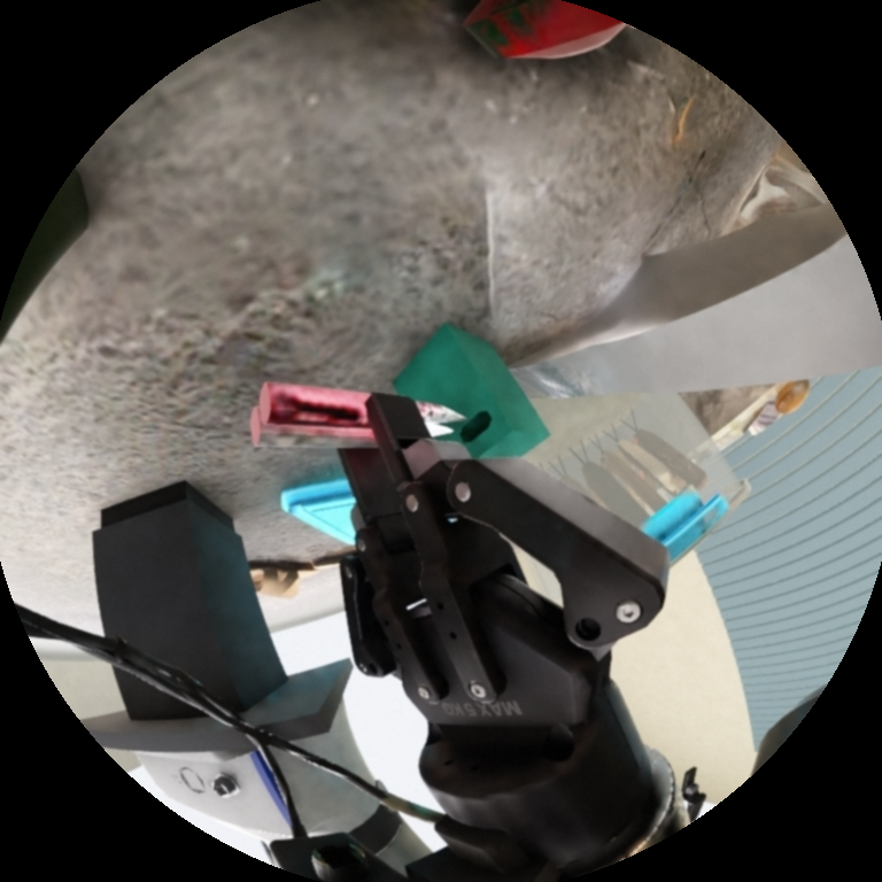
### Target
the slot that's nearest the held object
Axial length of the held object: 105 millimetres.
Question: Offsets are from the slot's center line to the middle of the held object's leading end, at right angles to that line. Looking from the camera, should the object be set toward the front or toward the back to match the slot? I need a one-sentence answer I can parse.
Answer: It should be set toward the front.

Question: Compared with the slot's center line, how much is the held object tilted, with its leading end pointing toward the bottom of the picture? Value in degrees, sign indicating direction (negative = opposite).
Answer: -0.6
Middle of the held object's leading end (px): (459, 425)
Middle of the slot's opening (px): (475, 427)
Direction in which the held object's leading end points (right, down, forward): [0.65, 0.01, 0.76]
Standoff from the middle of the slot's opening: 3.4 mm
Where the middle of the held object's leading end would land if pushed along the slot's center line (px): (463, 425)
